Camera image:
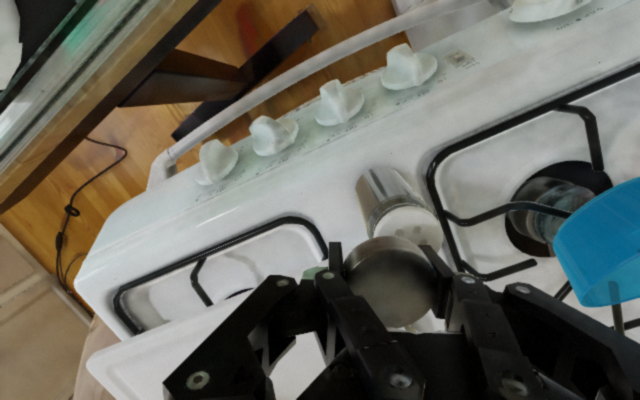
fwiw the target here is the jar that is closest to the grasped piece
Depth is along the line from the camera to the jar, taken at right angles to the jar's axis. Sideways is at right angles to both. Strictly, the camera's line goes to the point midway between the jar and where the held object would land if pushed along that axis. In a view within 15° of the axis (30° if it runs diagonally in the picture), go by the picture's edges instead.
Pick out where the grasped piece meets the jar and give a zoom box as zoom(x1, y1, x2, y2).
zoom(270, 150, 470, 350)
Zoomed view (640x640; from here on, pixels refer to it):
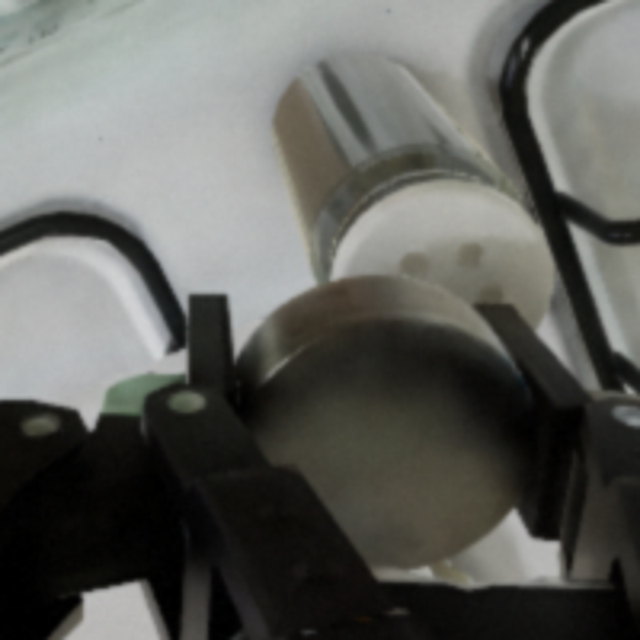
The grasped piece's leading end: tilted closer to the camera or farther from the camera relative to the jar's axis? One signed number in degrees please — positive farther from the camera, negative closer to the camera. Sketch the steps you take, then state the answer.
If it were straight, the grasped piece would be seen about 36° from end-on
It's seen about 35° from end-on
Its back end leans 36 - 35 = 1° closer to the camera, so its leading end points farther from the camera
Answer: 1
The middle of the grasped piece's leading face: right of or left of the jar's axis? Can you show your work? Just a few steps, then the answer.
Leading end at (366, 398), jar at (445, 293)
Gap along the axis ≈ 25.1 mm
Pushed straight on, it lands at (339, 317)
Its miss has a component of 106.7 px left
Scale that way ≈ 5.64 px/mm
Offset = 106.7 / 5.64 = 18.9 mm
Answer: left
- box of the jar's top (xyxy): [336, 191, 555, 386]
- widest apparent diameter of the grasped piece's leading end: 282 px
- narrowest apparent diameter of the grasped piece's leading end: 238 px
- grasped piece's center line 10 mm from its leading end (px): (380, 437)
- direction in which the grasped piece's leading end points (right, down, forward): [0.01, -0.33, 0.95]
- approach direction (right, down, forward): [0.01, -0.35, 0.94]
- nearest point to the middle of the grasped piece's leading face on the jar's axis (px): (490, 371)
